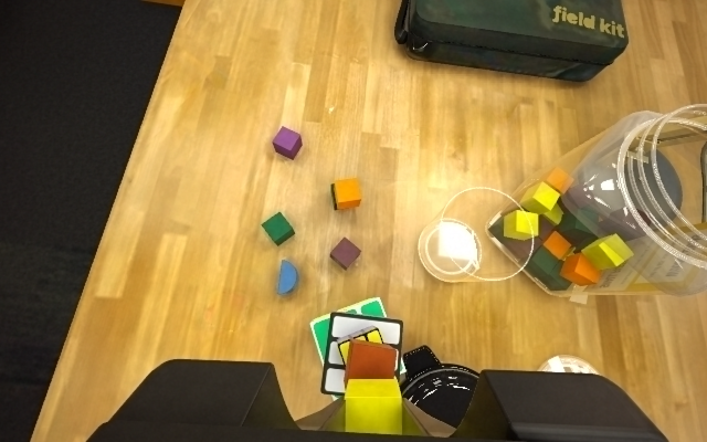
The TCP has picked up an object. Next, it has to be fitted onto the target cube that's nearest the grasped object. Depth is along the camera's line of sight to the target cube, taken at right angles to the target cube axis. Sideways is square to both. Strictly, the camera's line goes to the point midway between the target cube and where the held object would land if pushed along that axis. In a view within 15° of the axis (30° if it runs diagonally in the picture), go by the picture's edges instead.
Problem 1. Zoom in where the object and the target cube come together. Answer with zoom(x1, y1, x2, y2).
zoom(290, 262, 470, 442)
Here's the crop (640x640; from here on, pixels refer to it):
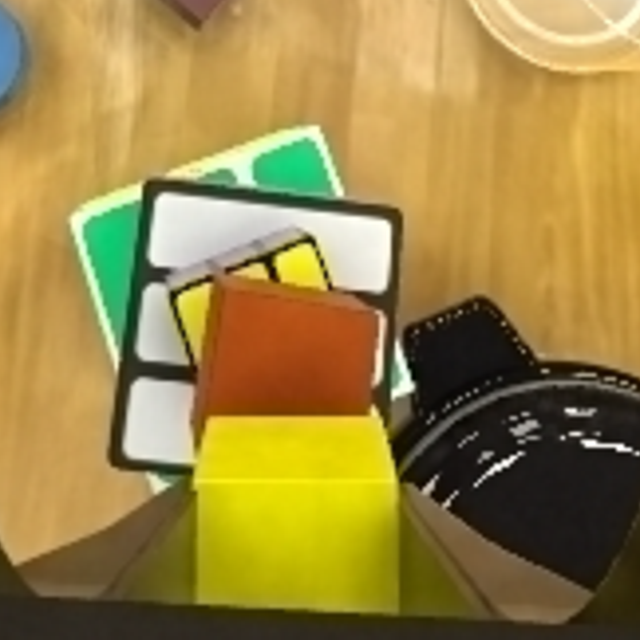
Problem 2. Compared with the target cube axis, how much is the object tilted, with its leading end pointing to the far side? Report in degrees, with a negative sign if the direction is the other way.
0
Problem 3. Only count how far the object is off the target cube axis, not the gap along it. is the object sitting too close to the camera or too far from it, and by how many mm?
too far from the camera, 13 mm
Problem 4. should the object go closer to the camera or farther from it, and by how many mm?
closer to the camera, 13 mm
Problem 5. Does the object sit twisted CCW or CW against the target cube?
It sits twisted 10° CCW.
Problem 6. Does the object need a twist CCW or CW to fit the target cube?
It needs a 10° twist CW.
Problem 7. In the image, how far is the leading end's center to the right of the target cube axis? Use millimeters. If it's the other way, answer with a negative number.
-7
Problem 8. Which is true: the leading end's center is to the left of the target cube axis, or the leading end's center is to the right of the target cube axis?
Left
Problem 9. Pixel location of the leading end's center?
(297, 510)
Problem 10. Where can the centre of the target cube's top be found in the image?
(291, 388)
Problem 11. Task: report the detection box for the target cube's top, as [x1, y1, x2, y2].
[195, 286, 383, 493]
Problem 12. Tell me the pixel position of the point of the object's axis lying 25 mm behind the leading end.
(297, 593)
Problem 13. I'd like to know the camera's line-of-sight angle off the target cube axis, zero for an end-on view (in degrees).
13°
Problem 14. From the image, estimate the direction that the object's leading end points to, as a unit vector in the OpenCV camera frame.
[0.06, 0.19, 0.98]
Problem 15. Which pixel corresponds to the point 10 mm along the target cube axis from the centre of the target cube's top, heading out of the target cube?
(300, 402)
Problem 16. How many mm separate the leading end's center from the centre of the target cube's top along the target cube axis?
Hard to tell when looking along the axis: about 0 to 13 mm. A side view would help.
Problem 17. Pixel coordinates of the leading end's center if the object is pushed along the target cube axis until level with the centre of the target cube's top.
(290, 494)
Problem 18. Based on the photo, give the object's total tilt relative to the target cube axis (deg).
9°
